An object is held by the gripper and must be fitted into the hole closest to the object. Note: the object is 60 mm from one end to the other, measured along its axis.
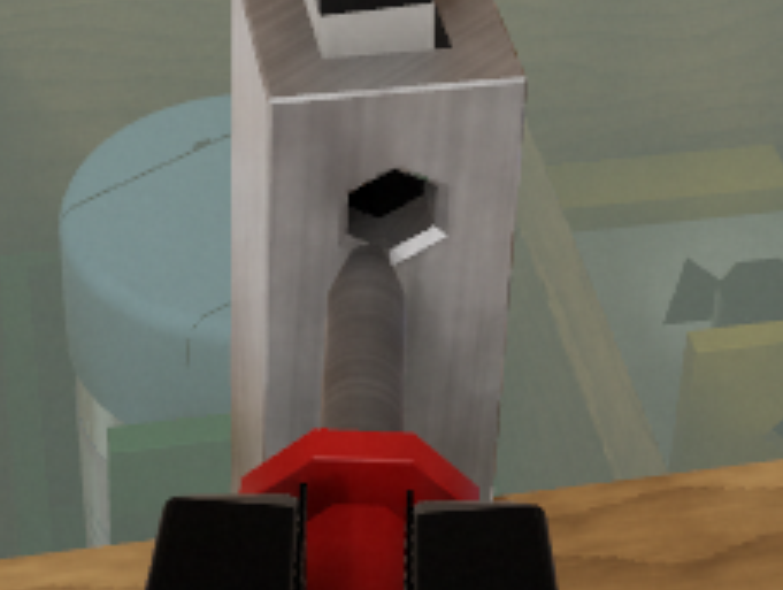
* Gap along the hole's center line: 0.9 mm
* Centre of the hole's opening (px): [393, 215]
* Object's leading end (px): [368, 258]
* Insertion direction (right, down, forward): [-0.23, -0.50, 0.83]
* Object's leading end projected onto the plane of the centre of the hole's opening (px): [366, 251]
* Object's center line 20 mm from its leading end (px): [361, 441]

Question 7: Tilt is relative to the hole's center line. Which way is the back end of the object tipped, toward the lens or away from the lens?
Toward the lens

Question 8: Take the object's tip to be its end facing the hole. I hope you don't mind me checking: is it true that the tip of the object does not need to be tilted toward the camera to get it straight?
No

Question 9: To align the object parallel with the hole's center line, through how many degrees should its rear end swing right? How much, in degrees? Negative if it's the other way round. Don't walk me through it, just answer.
12

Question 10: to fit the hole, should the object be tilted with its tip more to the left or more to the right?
left

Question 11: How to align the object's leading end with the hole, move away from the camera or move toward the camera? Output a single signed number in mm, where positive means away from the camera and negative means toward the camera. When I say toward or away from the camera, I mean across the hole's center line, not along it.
-2.7

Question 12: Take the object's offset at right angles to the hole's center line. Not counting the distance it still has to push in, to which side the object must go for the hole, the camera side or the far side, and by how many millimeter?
To the camera side, 2.7 mm.
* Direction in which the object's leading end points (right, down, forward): [-0.03, -0.51, 0.86]
